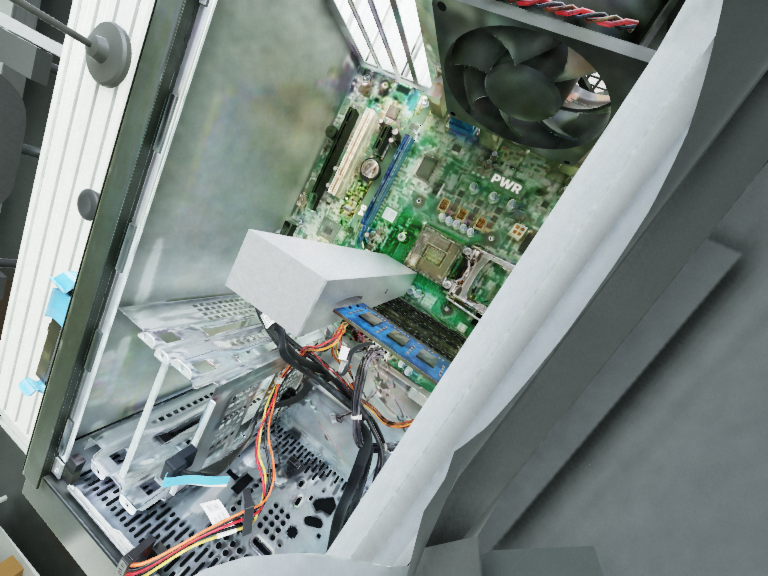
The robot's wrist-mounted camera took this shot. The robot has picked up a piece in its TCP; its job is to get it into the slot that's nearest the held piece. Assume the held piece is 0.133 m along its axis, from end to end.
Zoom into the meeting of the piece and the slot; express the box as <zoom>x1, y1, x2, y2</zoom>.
<zoom>270, 260, 480, 470</zoom>
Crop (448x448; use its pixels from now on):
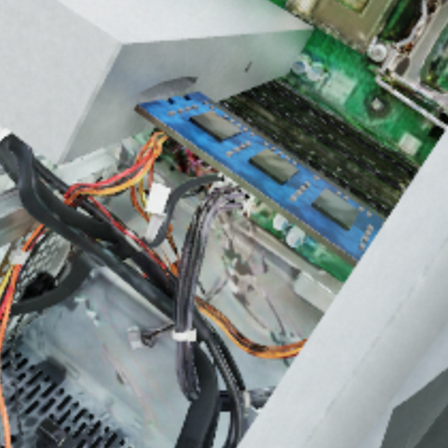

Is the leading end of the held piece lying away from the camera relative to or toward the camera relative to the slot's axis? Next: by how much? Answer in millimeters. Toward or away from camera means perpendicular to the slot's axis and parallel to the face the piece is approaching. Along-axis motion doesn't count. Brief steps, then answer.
Leading end at (169, 99), slot at (169, 88)
Gap along the axis ≈ 1.5 mm
Pushed straight in, it lands at (164, 96)
Its miss has a component of 0.1 px toward the camera
Scale that way ≈ 1.33 px/mm
Offset = 0.1 / 1.33 = 0.1 mm
Answer: 0.1 mm toward

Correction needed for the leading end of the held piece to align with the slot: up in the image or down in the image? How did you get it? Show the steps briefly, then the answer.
Leading end at (169, 99), slot at (169, 88)
Gap along the axis ≈ 1.5 mm
Pushed straight in, it lands at (164, 96)
Its miss has a component of 9.4 px down in the image
Scale that way ≈ 4.56 px/mm
Offset = 9.4 / 4.56 = 2.1 mm
Answer: Up

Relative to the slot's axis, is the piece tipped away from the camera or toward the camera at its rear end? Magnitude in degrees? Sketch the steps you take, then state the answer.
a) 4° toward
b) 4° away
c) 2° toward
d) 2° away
If it were straight, the piece would be seen about 74° from end-on
It's seen about 70° from end-on
Its rear end leans 74 - 70 = 4° toward the camera, so its leading end points away from the camera
Answer: a

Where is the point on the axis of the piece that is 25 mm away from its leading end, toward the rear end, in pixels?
(263, 164)

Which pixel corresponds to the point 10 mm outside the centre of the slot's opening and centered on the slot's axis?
(206, 112)

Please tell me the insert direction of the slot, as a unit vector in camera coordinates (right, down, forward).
[-0.83, -0.52, 0.22]

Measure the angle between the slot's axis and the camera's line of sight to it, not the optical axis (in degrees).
73

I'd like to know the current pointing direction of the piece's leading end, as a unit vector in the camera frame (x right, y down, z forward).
[-0.81, -0.52, 0.27]

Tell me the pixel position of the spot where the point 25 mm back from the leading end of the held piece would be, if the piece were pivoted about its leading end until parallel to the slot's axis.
(265, 162)
